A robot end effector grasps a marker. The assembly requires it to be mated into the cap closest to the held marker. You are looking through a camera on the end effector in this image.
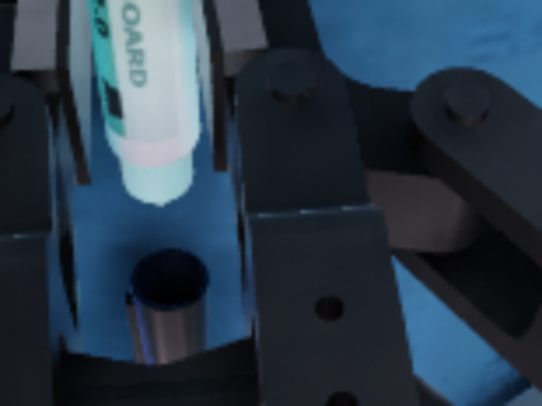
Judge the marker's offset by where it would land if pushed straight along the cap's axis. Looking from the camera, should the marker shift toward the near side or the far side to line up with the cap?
Far side
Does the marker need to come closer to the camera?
No.
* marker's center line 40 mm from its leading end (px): [144, 49]
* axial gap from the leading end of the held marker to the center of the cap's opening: 27.6 mm
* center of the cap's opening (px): [169, 278]
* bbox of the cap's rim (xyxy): [135, 252, 203, 306]
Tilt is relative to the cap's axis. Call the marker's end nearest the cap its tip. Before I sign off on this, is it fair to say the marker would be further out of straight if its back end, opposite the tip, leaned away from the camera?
No
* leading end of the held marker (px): [160, 201]
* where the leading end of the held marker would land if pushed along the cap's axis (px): [170, 284]
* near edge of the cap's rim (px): [172, 306]
